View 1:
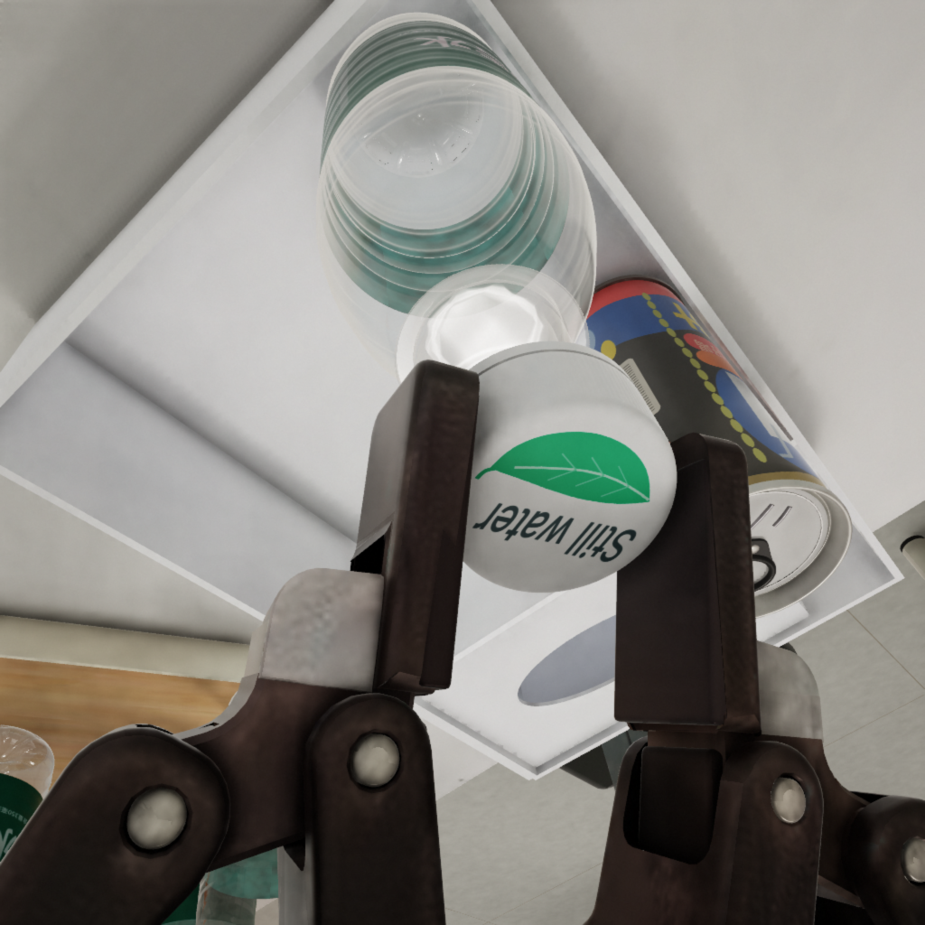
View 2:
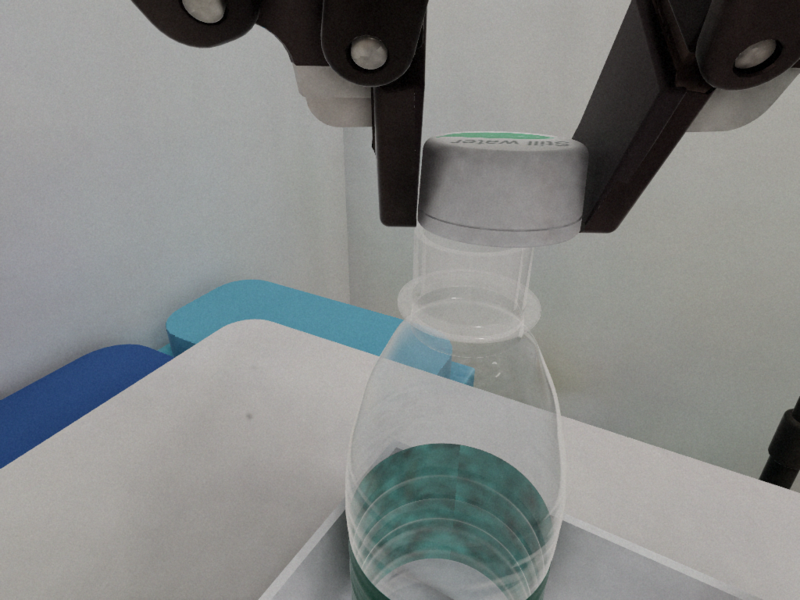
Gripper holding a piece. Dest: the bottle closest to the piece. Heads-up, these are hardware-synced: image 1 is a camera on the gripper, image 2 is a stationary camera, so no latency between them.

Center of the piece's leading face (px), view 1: [535, 442]
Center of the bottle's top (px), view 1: [510, 416]
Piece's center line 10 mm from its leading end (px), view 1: [552, 480]
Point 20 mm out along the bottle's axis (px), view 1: [537, 505]
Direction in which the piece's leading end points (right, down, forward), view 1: [-0.15, -0.54, 0.83]
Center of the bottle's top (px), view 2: [474, 230]
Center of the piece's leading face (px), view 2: [496, 222]
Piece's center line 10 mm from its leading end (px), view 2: [501, 173]
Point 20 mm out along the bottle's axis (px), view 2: [482, 133]
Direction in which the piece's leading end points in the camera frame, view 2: [-0.02, 0.91, 0.42]
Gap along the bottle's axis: 2.6 mm
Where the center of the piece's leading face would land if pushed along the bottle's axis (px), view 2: [495, 234]
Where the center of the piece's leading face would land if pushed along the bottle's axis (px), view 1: [532, 432]

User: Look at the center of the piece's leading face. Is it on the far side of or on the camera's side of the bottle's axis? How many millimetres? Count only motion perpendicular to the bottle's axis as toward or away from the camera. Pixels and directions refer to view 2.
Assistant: 1.1 mm to the camera's side

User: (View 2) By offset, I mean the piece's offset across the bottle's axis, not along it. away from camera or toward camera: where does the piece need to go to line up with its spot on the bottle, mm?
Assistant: away from camera, 1.1 mm

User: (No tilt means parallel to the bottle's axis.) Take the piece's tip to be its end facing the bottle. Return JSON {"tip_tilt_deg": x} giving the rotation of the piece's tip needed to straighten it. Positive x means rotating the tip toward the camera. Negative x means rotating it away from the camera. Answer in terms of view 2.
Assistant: {"tip_tilt_deg": -5}

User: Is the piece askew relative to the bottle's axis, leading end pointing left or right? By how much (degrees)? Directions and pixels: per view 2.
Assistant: 1° right

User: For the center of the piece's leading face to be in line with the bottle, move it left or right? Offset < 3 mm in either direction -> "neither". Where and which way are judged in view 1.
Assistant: neither

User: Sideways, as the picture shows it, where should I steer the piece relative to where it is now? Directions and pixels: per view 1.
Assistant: Further left
